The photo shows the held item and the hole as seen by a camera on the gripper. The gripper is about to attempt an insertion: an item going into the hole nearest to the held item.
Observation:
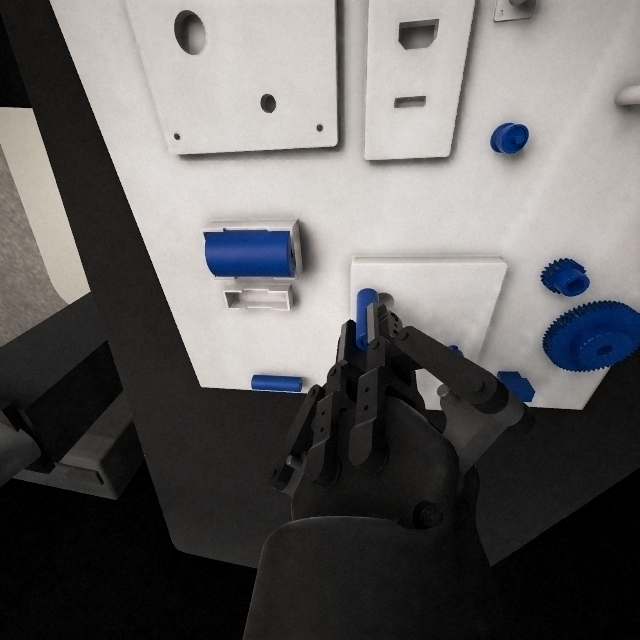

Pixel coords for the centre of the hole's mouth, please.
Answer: (383, 302)

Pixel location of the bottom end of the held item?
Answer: (367, 296)

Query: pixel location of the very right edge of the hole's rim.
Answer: (394, 301)

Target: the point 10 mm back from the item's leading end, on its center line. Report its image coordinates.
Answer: (367, 304)

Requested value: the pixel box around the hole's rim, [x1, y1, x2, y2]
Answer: [371, 292, 394, 311]

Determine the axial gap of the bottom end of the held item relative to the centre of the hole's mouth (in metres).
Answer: 0.0028 m

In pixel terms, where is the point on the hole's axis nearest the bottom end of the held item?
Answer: (383, 304)

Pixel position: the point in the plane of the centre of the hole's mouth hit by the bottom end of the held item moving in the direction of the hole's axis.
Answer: (367, 295)

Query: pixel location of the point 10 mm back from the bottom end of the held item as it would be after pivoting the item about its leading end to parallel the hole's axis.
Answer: (367, 303)

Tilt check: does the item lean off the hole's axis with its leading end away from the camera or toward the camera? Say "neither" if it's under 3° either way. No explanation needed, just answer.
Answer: toward

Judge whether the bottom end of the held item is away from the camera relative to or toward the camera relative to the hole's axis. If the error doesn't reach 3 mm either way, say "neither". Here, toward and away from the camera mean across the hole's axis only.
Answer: toward

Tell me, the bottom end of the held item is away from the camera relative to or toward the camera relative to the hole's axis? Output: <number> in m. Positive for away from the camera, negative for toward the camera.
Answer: -0.0075

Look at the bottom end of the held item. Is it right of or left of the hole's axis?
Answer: left
